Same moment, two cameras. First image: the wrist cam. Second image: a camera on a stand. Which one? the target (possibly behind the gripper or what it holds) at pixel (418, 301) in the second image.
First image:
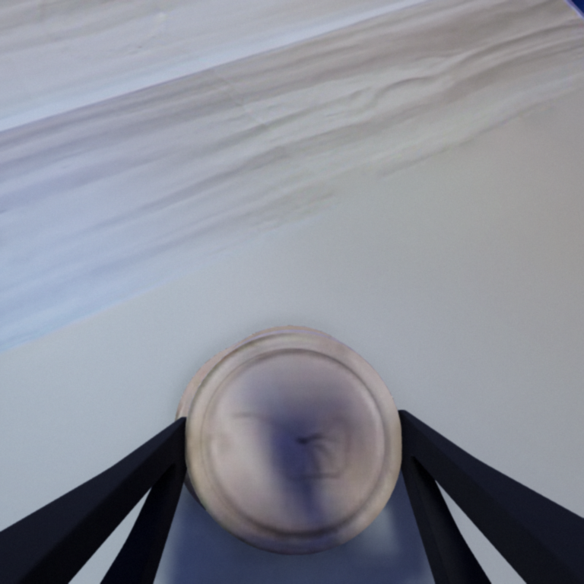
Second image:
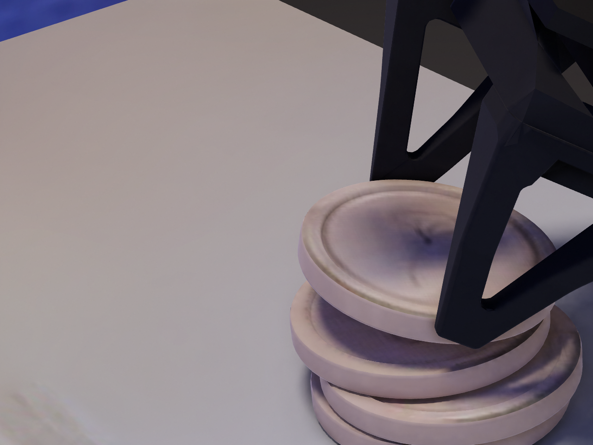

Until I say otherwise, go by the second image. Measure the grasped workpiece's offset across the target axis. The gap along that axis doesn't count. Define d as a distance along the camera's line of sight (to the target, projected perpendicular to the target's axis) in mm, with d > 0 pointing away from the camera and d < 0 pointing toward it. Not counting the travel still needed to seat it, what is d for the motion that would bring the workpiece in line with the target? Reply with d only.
-0.9

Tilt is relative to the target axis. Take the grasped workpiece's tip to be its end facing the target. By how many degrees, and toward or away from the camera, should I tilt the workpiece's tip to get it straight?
2.0 degrees, toward the camera.

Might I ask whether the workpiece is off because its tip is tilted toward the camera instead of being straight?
No

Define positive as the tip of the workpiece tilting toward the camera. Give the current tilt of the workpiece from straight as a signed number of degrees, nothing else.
-2.0

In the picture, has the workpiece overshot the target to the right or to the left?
It has overshot to the right.

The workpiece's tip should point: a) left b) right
b

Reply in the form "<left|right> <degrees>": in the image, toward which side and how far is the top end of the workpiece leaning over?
right 12.9

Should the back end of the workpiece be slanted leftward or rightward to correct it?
It should be slanted leftward.
